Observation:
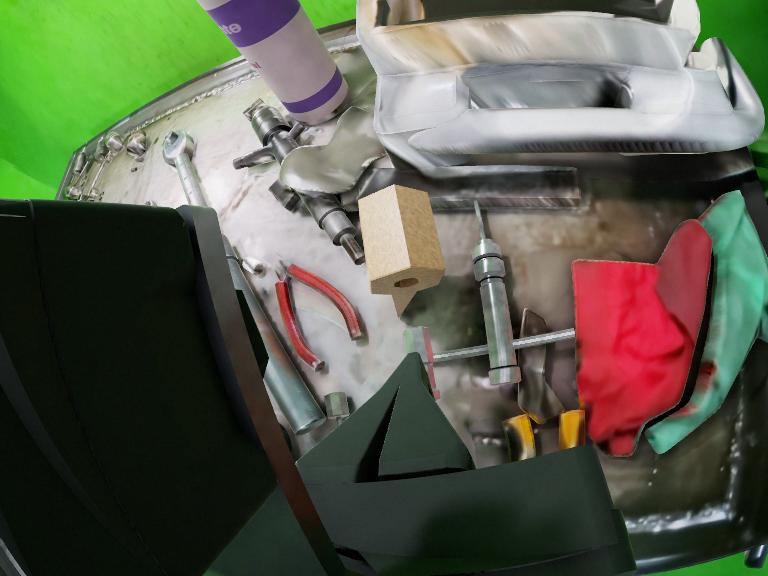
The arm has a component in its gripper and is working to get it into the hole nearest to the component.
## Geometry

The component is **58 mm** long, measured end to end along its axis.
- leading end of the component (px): (415, 329)
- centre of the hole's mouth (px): (406, 282)
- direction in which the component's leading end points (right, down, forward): [-0.14, -0.91, 0.38]
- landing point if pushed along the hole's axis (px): (406, 280)
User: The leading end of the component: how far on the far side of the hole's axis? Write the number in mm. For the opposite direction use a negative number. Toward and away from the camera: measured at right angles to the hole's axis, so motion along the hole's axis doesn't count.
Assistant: -3.8
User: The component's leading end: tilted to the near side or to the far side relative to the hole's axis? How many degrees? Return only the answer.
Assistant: 4 degrees to the far side
